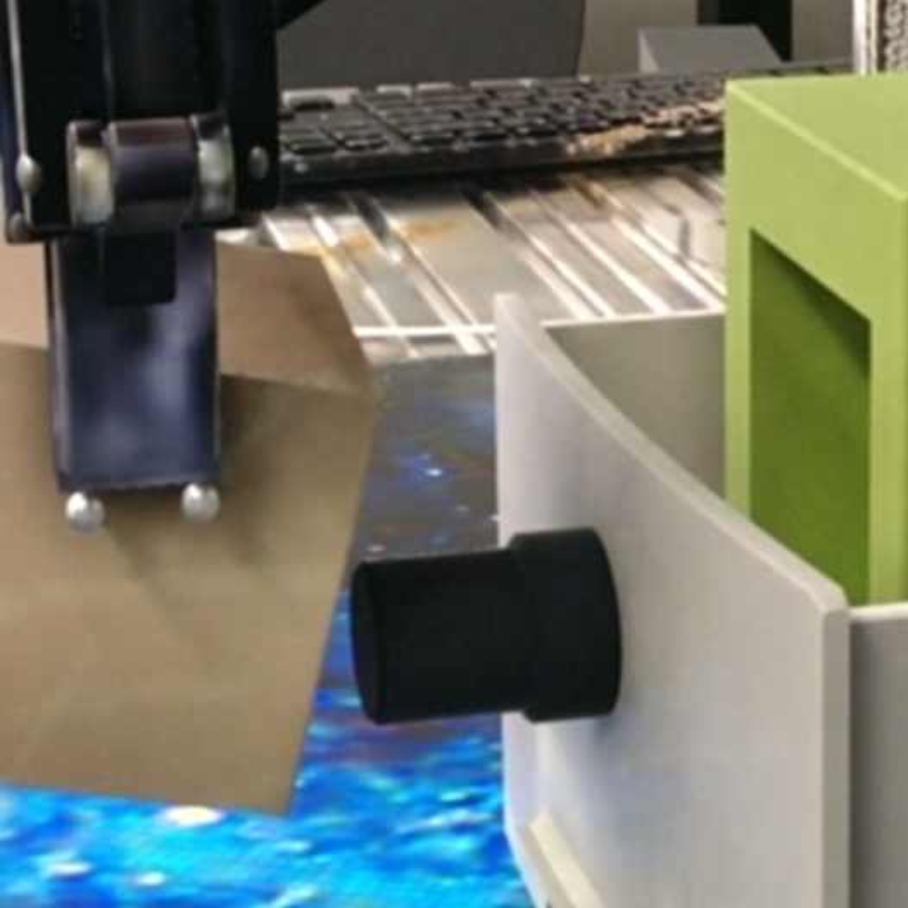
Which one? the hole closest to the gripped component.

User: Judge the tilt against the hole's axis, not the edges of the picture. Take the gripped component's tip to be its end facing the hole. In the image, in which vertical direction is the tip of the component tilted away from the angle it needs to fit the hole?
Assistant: Down
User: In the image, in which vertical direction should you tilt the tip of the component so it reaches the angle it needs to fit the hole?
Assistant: Up
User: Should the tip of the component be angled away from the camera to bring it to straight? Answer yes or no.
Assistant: no
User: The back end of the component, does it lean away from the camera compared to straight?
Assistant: No
